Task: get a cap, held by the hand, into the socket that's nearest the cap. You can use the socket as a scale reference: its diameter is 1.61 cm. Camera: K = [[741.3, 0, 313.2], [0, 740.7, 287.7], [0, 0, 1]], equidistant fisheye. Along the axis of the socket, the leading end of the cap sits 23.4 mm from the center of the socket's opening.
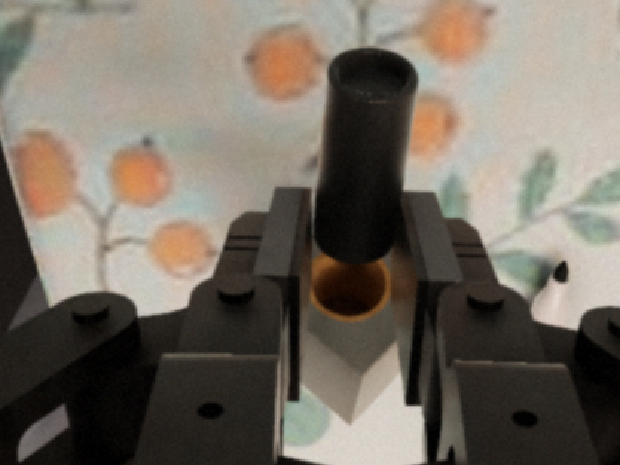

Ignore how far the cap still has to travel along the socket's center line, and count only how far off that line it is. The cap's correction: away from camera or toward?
Away from the camera.

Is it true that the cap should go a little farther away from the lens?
Yes

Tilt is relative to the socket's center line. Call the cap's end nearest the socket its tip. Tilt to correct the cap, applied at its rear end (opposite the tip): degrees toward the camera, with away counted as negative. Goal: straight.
10.2°
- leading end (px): (353, 233)
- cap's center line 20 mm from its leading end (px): (363, 155)
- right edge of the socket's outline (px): (385, 287)
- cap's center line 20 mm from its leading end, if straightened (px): (362, 171)
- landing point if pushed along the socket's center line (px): (346, 290)
